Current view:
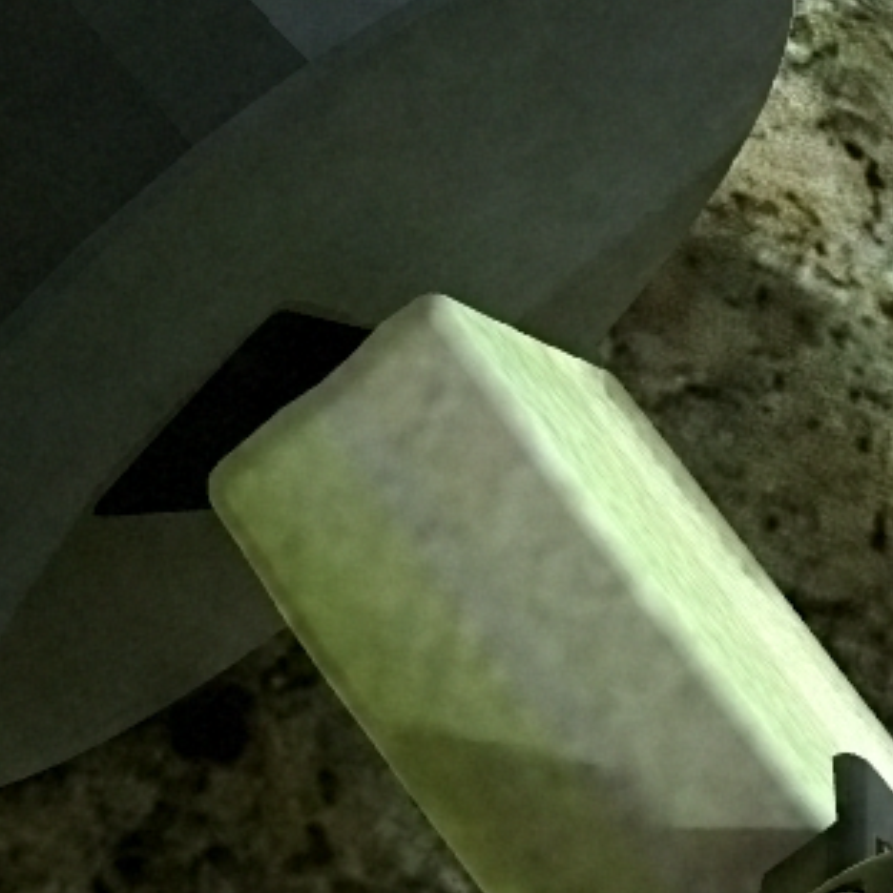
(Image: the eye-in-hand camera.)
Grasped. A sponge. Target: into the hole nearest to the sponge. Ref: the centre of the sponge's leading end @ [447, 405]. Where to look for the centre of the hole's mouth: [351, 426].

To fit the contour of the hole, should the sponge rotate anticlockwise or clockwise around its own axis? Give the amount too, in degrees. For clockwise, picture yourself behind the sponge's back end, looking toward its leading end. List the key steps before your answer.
Across its leading end, its midline runs from [357, 476] to [539, 332]
Matched to the hole, that would run from [359, 476] to [539, 332]
So it's rolled about 2° clockwise
Answer: Anticlockwise, 2 deg
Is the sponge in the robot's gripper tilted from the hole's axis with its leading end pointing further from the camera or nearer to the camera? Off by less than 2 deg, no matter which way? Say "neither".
neither
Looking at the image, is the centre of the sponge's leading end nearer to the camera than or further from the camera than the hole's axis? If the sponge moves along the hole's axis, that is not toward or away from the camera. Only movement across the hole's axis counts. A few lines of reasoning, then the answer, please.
Leading end at [447, 405], hole at [351, 426]
Gap along the axis ≈ 6.6 mm
Pushed straight in, it lands at [399, 353]
Its miss has a component of 22.6 px nearer to the camera
Scale that way ≈ 2.95 px/mm
Offset = 22.6 / 2.95 = 7.7 mm
Answer: Nearer
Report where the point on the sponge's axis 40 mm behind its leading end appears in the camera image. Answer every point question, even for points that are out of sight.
[715, 767]
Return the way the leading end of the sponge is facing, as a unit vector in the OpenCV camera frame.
[-0.59, -0.77, 0.25]
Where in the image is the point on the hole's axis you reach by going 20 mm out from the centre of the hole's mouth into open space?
[489, 580]
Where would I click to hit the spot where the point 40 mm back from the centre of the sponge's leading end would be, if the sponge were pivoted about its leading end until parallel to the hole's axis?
[755, 735]
